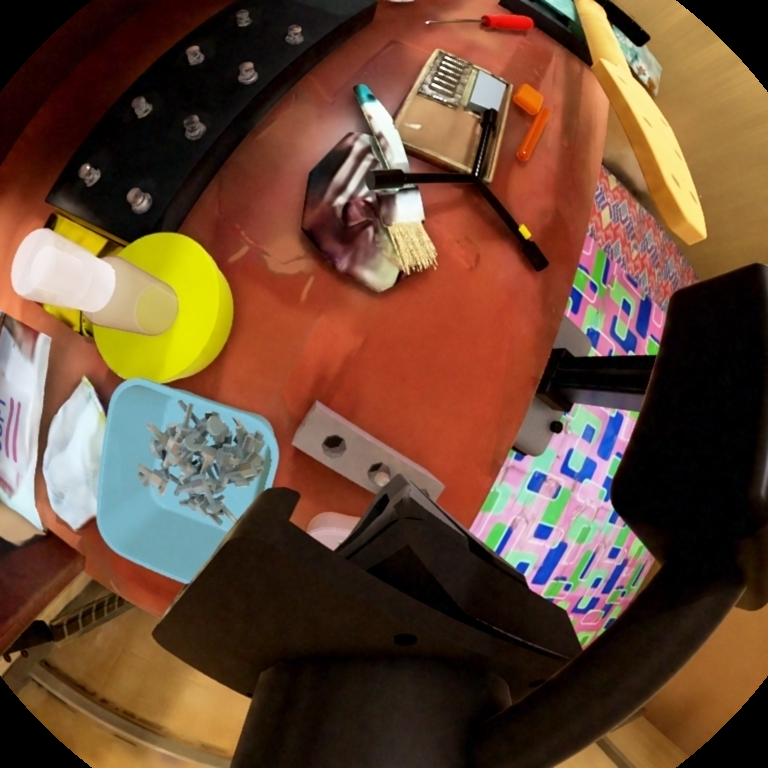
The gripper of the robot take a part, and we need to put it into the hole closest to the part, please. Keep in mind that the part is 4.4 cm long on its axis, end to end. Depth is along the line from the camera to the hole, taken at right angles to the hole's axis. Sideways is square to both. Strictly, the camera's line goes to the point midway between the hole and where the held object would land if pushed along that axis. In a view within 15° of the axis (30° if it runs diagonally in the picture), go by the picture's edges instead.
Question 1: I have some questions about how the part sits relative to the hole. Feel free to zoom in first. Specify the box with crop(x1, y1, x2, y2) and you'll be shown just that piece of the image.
crop(340, 410, 440, 510)
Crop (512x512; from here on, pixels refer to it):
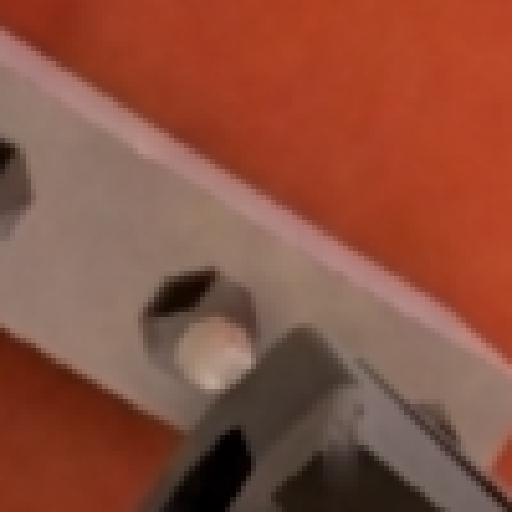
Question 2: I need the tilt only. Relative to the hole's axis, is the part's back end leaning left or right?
right
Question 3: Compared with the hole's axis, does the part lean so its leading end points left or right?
left
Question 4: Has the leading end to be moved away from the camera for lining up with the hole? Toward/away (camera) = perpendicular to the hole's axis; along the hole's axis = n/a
yes
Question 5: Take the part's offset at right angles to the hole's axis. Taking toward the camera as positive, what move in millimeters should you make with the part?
-2.6 mm
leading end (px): (211, 351)
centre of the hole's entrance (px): (199, 326)
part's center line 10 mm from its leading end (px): (233, 370)
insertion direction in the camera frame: [-0.20, -0.05, 0.98]
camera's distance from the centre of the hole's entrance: 19.7 cm
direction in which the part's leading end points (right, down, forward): [-0.22, 0.08, 0.97]
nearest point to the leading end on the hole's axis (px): (225, 368)
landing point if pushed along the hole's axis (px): (186, 310)
